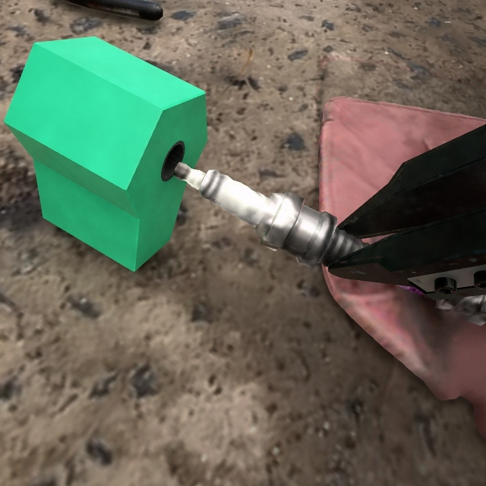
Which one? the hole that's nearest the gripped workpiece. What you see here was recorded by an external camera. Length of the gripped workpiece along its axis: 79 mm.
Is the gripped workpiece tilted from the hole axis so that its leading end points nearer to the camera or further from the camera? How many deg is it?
10 degrees nearer
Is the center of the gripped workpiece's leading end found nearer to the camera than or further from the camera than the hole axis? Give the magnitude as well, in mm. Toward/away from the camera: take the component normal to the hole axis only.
0.7 mm nearer
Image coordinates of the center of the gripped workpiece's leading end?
[176, 168]
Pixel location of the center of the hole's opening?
[173, 161]
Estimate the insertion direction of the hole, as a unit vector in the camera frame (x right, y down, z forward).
[-0.87, -0.48, 0.14]
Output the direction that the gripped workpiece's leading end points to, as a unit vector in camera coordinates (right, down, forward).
[-0.89, -0.45, -0.03]
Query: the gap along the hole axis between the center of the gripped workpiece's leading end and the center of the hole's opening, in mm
2.7
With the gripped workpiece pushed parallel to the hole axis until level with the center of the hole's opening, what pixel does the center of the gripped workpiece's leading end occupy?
[170, 165]
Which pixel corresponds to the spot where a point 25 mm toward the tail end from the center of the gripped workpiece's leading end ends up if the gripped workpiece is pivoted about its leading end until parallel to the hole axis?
[236, 201]
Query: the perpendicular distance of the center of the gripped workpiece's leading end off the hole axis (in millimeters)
1.9
